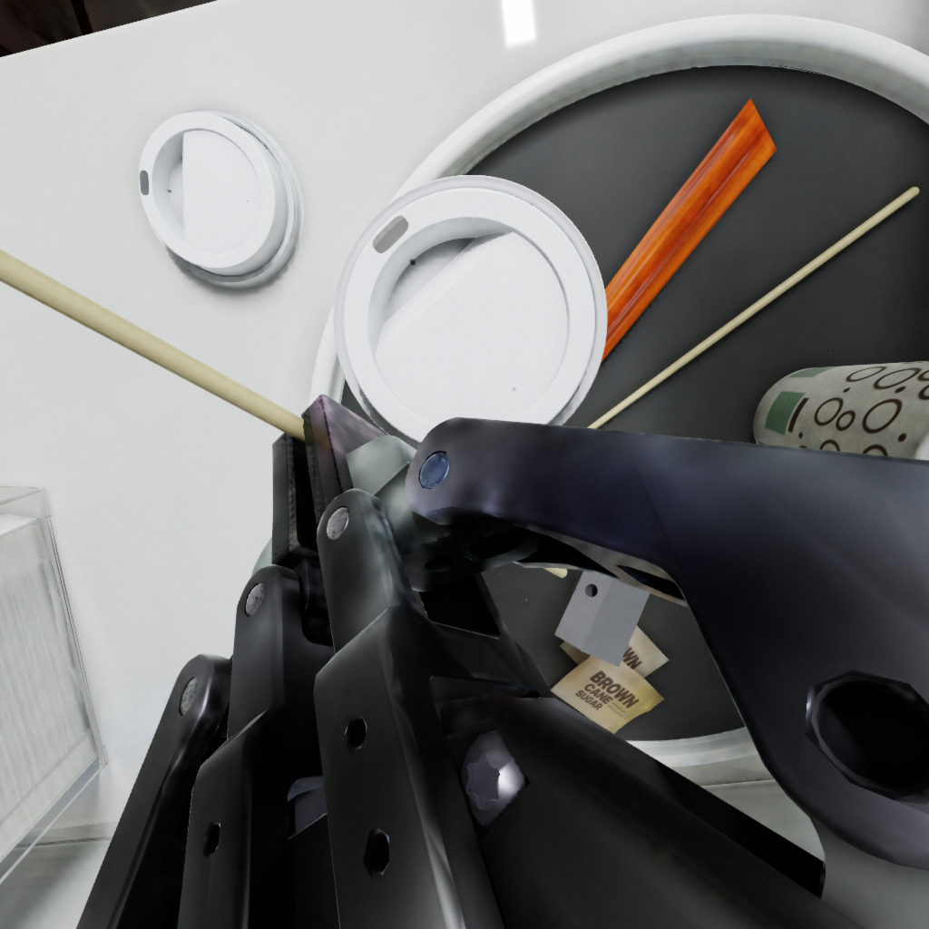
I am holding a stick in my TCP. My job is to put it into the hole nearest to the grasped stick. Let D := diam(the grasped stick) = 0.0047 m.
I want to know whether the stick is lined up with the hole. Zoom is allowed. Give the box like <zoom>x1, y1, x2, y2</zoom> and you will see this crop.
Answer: <zoom>530, 540, 630, 640</zoom>
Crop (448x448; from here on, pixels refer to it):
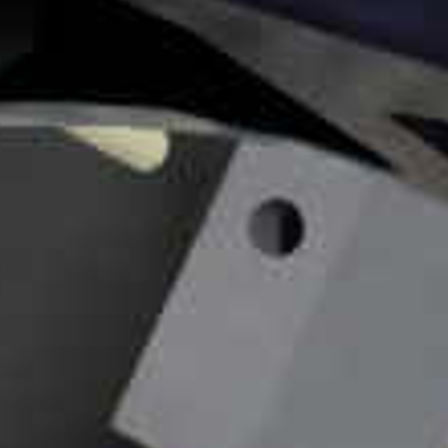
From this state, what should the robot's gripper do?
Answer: Tilt the stick's tail end 4° toward the top of the picture, pivoting on its leading end. Move the stick 4 mm to the right and 3 mm toward the bottom of the picture. Then guide it straight in.
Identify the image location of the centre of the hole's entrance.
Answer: (276, 227)
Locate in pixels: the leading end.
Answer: (148, 147)
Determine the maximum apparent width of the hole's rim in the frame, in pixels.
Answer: 60 px
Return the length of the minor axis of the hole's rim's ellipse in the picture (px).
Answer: 56 px
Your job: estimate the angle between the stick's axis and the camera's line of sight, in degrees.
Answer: 28°
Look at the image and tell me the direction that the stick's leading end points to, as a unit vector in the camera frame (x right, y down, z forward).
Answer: [0.59, 0.41, 0.69]
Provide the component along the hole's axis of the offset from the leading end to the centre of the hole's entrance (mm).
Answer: 21 mm
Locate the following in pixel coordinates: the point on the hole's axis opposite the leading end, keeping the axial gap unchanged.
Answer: (190, 170)
